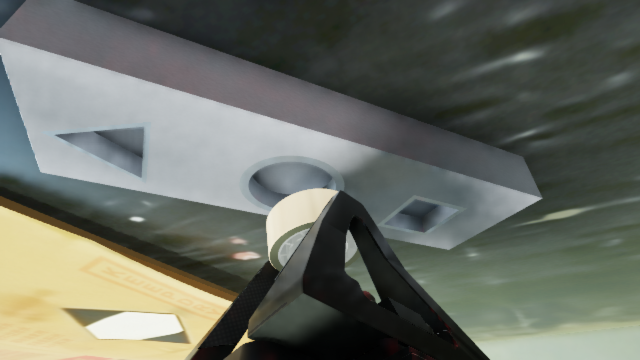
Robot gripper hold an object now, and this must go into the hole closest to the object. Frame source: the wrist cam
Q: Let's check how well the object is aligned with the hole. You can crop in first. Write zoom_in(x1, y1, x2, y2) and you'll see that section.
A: zoom_in(180, 50, 420, 290)
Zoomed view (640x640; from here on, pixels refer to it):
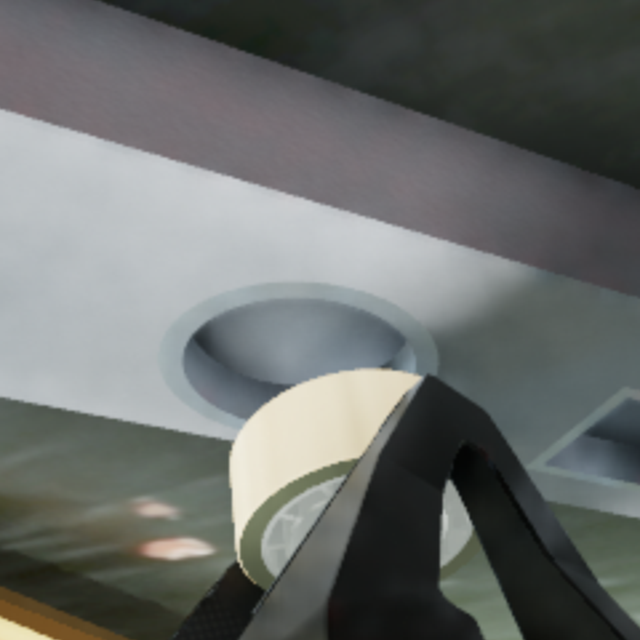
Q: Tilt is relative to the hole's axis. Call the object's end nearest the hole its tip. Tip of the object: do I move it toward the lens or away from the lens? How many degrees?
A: Toward the lens, 11°
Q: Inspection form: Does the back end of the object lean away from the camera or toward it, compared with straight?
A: The back end leans 11° toward the camera.
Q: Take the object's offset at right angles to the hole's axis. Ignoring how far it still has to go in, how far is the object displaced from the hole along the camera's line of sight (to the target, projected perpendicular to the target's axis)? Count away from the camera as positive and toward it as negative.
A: -2 mm
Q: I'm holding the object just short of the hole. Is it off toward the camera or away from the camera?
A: It's off toward the camera.
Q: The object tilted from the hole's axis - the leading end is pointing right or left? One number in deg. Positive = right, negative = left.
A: -8
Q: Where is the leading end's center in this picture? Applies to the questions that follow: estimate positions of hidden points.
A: [352, 454]
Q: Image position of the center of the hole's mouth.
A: [299, 369]
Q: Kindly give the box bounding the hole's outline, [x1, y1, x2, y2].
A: [182, 297, 414, 427]
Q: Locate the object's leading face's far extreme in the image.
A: [353, 524]
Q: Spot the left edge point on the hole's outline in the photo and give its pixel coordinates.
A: [183, 369]
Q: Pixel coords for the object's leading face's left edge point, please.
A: [229, 467]
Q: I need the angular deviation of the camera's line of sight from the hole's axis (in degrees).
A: 56
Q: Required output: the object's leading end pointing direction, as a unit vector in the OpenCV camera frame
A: [-0.17, -0.69, 0.70]
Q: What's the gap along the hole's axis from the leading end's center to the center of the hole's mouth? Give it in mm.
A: 19 mm
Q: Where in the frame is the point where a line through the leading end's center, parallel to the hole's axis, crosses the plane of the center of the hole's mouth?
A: [351, 363]
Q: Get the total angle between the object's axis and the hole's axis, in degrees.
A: 13
